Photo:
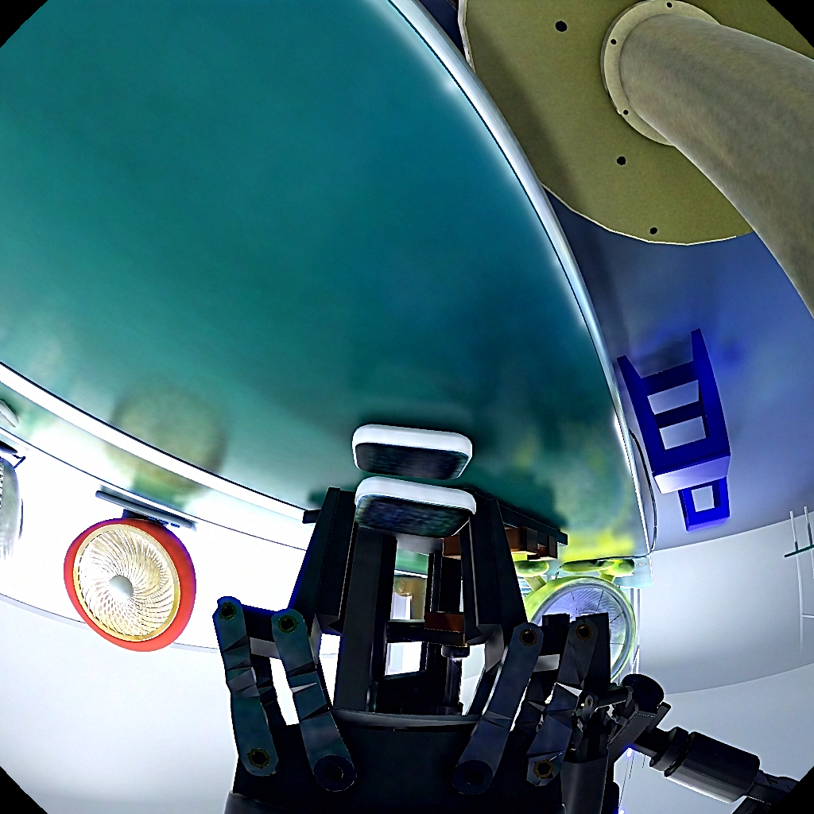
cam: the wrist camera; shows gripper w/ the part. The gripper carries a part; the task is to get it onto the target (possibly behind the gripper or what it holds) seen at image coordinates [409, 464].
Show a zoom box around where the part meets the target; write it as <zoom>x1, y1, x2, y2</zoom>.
<zoom>300, 370, 540, 610</zoom>
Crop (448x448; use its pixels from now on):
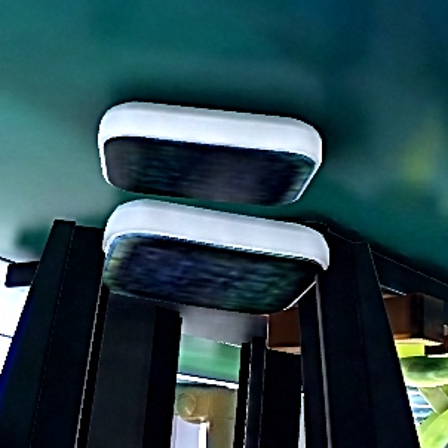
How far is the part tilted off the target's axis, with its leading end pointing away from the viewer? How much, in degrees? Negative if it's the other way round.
11
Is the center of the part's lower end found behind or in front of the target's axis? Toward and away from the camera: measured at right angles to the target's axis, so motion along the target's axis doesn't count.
Behind
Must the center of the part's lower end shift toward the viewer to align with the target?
Yes
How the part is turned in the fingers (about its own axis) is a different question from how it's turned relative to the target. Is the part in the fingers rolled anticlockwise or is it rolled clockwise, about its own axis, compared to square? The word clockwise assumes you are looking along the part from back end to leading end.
Clockwise
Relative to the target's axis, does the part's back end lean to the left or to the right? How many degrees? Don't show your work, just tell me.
Right, 1°
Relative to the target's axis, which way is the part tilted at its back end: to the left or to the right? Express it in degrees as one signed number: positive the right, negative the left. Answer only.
1
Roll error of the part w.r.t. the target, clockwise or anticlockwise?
Clockwise
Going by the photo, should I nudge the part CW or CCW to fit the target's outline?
Nudge it 9° CCW.
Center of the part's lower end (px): (209, 237)
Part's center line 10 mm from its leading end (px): (207, 277)
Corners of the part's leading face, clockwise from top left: (131, 189), (319, 221), (272, 275), (110, 249)
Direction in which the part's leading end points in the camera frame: [0.06, -0.76, 0.64]
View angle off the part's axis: 64°
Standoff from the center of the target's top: 12 mm
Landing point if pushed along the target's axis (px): (213, 187)
